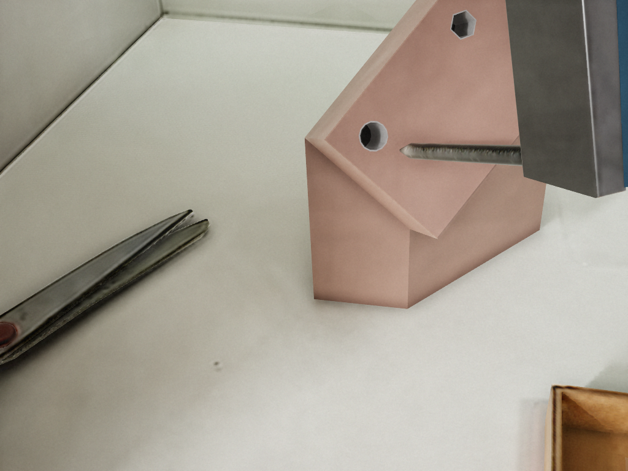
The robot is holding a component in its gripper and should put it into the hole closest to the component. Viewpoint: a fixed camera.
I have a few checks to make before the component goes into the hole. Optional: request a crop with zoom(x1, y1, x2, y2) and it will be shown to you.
zoom(320, 100, 450, 230)
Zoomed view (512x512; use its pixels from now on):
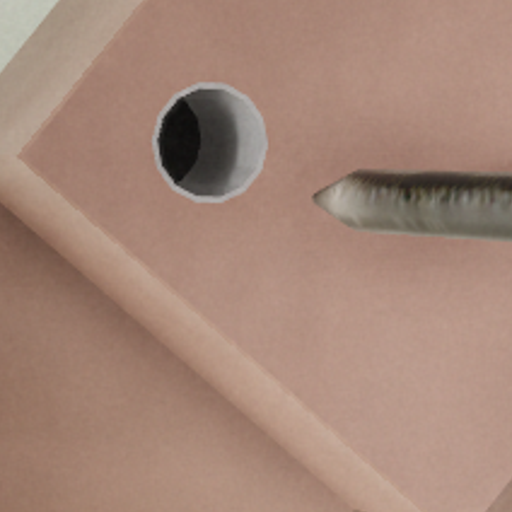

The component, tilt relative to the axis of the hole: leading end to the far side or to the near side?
Near side

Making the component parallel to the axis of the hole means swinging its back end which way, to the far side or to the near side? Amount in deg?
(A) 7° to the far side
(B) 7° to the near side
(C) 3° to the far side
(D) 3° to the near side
D

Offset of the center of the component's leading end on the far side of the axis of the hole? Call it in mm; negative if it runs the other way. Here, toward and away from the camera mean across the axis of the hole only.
+8

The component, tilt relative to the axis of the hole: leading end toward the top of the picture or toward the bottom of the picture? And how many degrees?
Down, 1°

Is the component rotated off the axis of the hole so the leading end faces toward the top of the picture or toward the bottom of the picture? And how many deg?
Down, 1°

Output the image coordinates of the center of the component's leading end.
[318, 198]

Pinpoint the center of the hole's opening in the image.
[210, 142]

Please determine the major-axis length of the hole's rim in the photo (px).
109 px

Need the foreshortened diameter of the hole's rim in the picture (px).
102 px

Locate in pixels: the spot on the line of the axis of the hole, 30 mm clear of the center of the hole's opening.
[354, 153]

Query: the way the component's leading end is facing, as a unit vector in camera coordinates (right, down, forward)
[-0.30, -0.11, 0.95]

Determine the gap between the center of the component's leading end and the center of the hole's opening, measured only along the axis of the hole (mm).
2 mm

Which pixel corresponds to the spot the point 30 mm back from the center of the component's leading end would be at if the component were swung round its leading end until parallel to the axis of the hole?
[477, 216]

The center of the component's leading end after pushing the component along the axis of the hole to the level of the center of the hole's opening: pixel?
[306, 197]

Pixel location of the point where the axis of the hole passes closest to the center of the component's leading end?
[220, 143]
